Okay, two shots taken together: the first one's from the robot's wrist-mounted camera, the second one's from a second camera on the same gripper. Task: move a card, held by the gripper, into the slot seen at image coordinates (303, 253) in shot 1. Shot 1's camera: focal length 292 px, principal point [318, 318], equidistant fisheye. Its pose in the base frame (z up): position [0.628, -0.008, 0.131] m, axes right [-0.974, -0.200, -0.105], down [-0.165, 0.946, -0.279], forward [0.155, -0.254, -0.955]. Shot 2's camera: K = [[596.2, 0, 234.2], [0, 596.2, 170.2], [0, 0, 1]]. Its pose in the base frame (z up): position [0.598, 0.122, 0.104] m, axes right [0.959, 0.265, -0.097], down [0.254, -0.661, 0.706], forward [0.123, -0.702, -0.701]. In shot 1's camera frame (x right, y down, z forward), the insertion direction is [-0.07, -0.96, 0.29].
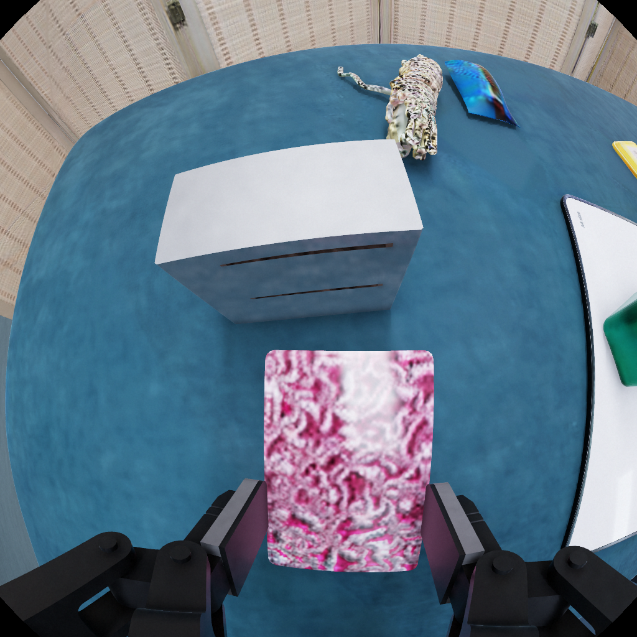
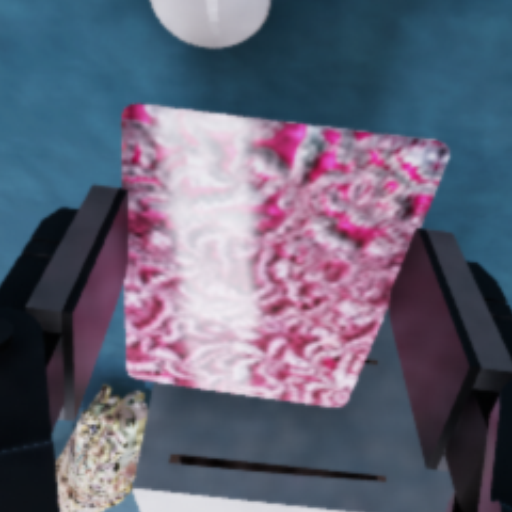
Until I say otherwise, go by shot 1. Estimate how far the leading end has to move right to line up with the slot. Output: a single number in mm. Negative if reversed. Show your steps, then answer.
Leading end at [349, 350], slot at [303, 253]
Gap along the axis ≈ 34.1 mm
Pushed straight in, it lands at [340, 258]
Its miss has a component of 36.1 px right
Scale that way ≈ 2.82 px/mm
Offset = 36.1 / 2.82 = 12.8 mm
So: -12.8
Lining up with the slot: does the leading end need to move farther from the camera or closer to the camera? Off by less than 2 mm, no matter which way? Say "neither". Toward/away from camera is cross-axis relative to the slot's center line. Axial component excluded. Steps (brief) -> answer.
Shot 1: leading end at [349, 350], slot at [303, 253]
Shot 2: leading end at [235, 392], slot at [276, 469]
Let g be the gap along the axis, d the offset away from shot 1's camera, and s the offset to the right in shot 1
s ≈ 12.8 mm
In shot 1 it looks 31.8 mm out along the axis: 0.87 g + 0.49 d - 0.04 s = 31.8
In shot 2 it looks 15.4 mm out along the axis: 0.32 g + 0.95 d - 0.04 s = 15.4
Solving: g = 34.2 mm, d = 5.2 mm
So: closer
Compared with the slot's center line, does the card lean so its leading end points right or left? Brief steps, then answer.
Leading end at [349, 350]
50 mm back along its center line: [346, 495]
If it were straight, that would be at [360, 500]
The difference has a component of 13.7 px left
At about 3.04 px/mm, that's 13.7 / 3.04 = 4.5 mm
Its tail end leans asin(4.5 / 50) = 5° that way, so its leading end points right
So: right
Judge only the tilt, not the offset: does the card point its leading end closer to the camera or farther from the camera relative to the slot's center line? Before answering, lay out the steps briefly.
If it were straight, the card would be seen about 80° from end-on
It's seen about 86° from end-on
Its tail end leans 86 - 80 = 6° farther from the camera, so its leading end points closer to the camera
So: closer
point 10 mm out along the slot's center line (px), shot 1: [304, 279]
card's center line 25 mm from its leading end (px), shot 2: [246, 335]
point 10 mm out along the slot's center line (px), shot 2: [278, 456]
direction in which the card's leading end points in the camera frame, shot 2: [-0.10, 0.77, 0.63]
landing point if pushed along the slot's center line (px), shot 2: [235, 443]
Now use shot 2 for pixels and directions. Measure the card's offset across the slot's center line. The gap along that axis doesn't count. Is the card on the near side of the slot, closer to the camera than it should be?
No
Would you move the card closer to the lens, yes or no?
Yes
